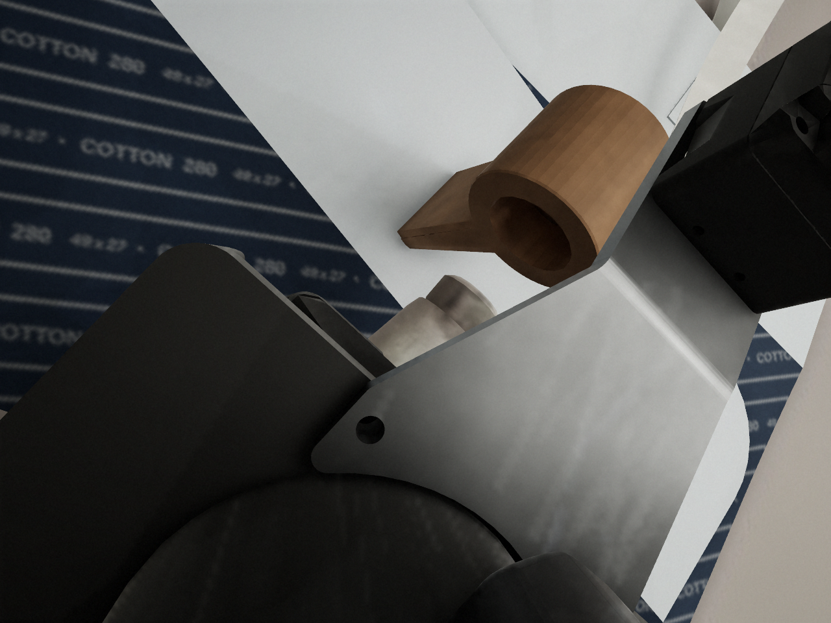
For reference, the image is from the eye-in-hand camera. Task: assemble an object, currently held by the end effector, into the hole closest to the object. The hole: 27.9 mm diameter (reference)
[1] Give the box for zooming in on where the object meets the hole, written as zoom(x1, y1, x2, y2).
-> zoom(380, 120, 640, 380)
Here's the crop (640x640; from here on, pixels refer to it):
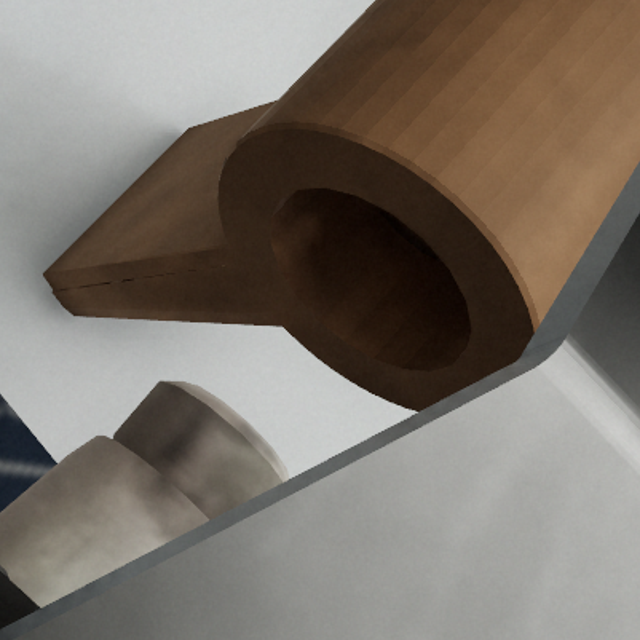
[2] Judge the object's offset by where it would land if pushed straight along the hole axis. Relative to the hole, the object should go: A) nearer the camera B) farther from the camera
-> A
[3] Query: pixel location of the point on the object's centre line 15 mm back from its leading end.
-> (152, 521)
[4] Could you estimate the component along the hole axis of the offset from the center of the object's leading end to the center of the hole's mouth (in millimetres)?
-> 18.9 mm
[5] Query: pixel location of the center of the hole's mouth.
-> (366, 283)
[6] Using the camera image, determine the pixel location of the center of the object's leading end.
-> (233, 433)
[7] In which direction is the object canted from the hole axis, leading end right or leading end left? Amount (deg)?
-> right, 1.3°
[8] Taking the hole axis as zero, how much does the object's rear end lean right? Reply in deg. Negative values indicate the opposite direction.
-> -1.3
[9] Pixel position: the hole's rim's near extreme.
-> (413, 230)
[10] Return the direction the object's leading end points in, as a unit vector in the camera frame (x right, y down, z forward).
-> [0.68, -0.72, 0.14]
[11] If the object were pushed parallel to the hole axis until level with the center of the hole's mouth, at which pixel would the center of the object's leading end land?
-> (323, 331)
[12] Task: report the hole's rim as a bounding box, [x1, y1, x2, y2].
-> [270, 188, 469, 371]
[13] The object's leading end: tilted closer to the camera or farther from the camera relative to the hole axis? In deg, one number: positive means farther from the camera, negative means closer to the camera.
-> -9.7
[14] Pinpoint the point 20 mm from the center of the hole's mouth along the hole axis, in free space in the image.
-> (263, 399)
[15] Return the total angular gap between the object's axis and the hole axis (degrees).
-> 9.8°
